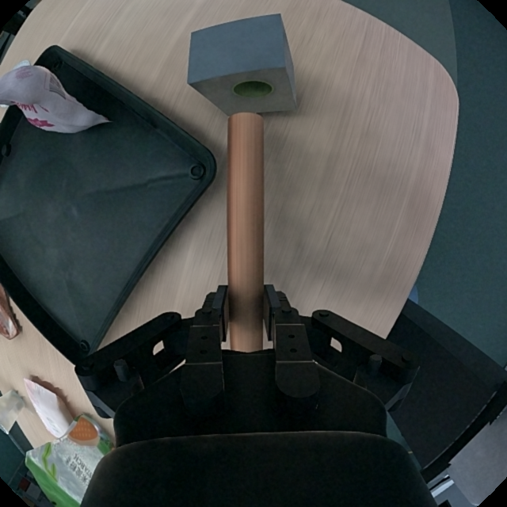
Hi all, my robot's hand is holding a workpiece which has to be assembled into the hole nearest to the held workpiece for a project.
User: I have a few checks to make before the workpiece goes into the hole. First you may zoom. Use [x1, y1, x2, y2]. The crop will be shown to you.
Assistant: [160, 30, 350, 220]
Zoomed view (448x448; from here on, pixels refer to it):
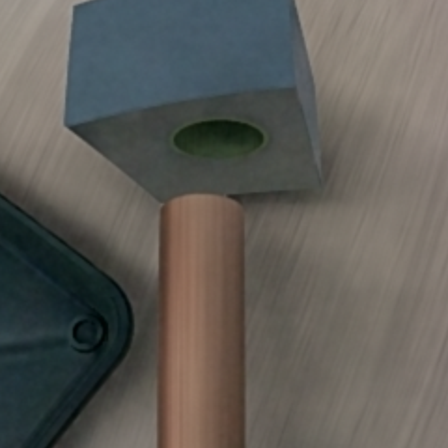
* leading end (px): [202, 209]
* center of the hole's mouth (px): [218, 140]
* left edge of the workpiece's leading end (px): [159, 210]
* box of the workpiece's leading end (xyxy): [159, 191, 244, 224]
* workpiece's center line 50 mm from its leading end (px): [201, 382]
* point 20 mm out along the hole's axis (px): [220, 201]
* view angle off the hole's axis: 63.0 degrees
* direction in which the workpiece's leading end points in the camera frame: [0.00, -0.99, -0.15]
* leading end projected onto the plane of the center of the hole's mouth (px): [200, 142]
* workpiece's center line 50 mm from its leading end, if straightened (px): [205, 383]
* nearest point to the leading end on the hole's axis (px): [220, 206]
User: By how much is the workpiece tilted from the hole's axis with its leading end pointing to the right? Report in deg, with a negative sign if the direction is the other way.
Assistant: 1.2
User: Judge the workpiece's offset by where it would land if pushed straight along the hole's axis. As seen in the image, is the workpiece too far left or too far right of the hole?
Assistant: Too far left
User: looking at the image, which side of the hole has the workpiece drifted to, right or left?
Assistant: left
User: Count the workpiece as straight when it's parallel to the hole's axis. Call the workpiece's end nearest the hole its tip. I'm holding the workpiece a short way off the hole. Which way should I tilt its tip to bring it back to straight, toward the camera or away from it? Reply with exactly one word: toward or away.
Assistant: toward
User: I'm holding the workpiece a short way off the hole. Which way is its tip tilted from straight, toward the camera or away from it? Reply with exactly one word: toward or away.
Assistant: away
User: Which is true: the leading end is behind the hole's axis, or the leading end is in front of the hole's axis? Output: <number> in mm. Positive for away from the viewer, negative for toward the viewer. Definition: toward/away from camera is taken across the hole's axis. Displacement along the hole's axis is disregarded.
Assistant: 1.7
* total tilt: 5.1 degrees
